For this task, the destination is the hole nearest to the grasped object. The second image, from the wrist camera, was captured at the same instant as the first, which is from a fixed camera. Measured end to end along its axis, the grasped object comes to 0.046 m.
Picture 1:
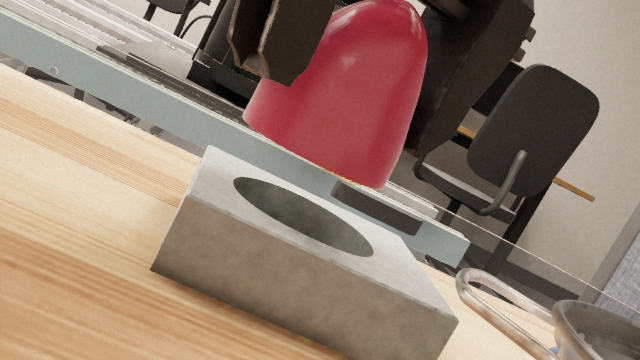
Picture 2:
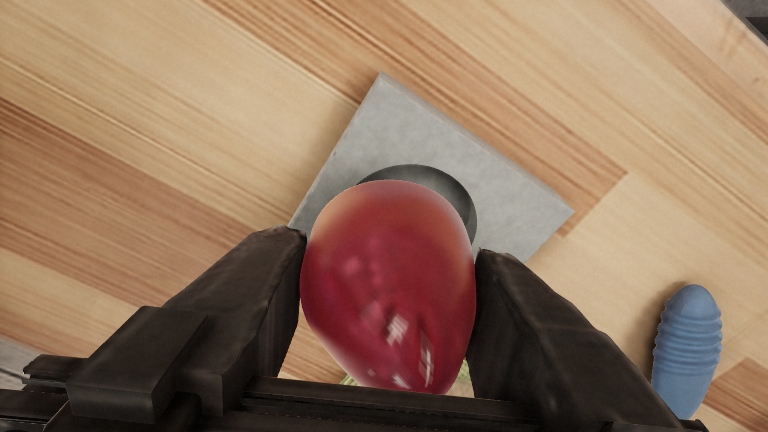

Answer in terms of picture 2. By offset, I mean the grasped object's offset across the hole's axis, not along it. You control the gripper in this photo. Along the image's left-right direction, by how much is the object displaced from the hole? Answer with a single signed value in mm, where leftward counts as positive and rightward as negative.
+5.6 mm
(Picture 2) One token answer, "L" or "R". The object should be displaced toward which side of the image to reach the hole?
R
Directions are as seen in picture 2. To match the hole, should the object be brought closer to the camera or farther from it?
Farther
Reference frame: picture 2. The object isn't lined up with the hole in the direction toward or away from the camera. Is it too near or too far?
Too near
